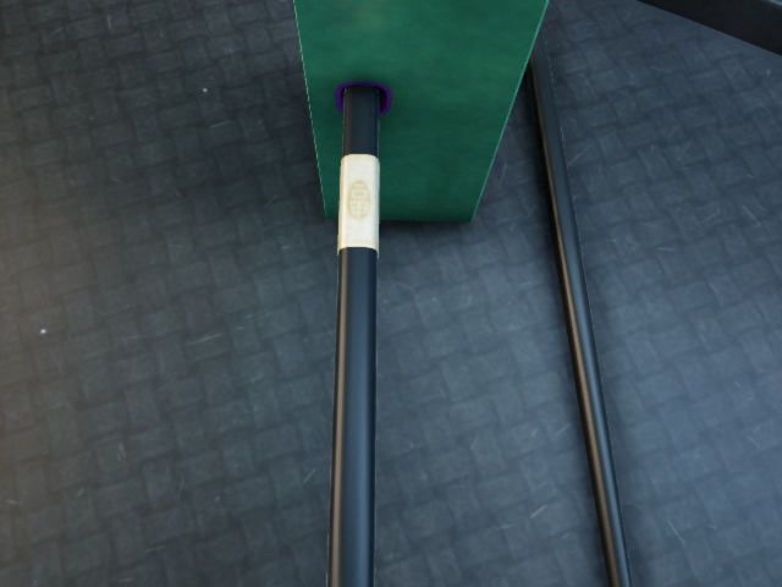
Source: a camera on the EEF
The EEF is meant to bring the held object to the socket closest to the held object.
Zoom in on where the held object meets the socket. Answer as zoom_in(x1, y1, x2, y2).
zoom_in(300, 20, 470, 190)
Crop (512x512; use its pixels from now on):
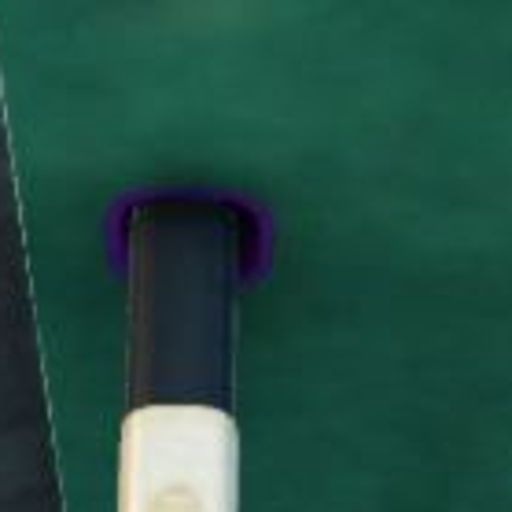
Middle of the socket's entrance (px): (190, 241)
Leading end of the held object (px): (184, 223)
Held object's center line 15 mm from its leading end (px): (180, 407)
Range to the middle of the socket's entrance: 14.5 cm
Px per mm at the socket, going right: 14.2

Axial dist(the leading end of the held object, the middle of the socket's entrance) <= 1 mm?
Yes
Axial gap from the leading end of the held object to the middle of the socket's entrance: 1 mm
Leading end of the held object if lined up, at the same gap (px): (189, 251)
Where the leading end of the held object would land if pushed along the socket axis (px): (184, 212)

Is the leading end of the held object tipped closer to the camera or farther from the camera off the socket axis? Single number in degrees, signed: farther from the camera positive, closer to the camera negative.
3

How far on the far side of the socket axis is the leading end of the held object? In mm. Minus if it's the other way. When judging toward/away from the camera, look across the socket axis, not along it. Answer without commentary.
-3

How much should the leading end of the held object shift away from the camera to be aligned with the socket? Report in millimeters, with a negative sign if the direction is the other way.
3
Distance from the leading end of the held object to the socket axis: 3 mm
